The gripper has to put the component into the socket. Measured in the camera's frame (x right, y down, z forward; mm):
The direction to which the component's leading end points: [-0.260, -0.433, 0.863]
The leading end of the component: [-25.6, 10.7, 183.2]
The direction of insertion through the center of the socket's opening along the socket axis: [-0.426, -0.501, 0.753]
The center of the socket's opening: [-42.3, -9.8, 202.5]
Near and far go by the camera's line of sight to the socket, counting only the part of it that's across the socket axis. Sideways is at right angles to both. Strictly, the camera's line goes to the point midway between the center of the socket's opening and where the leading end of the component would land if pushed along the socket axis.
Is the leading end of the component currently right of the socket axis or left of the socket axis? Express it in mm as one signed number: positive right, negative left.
1
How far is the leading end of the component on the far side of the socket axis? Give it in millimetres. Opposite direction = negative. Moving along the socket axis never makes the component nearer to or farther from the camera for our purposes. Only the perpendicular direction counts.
7
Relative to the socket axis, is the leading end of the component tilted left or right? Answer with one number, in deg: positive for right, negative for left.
7.2
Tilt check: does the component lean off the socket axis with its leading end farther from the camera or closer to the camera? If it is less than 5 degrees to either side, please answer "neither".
farther
